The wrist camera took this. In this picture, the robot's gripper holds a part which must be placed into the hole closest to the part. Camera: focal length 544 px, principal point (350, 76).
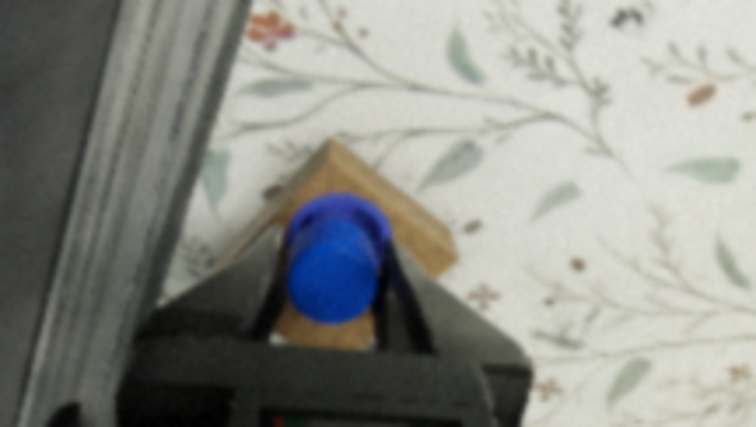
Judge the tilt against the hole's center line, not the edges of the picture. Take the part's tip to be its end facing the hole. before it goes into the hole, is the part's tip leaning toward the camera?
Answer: no

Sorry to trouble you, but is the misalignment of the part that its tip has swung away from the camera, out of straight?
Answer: Yes

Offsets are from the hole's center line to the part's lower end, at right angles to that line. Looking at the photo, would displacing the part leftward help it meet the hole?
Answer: No

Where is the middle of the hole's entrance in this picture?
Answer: (339, 240)

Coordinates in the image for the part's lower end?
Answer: (332, 258)

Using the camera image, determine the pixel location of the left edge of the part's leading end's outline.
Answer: (289, 257)

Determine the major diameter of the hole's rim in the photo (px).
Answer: 85

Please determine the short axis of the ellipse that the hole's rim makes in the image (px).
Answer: 73

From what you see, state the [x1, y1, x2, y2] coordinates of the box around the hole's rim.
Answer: [297, 202, 382, 275]

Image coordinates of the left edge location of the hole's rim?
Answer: (296, 238)

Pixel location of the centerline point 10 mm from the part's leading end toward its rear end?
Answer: (331, 273)

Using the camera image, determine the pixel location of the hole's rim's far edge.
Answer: (338, 275)

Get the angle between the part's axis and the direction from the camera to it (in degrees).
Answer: 30

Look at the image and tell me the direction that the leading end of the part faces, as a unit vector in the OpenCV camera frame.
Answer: [-0.02, -0.20, 0.98]

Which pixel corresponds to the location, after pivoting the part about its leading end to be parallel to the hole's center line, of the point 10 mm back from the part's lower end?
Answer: (331, 276)

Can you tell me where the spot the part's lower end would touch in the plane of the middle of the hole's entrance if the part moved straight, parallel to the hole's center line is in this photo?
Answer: (333, 238)
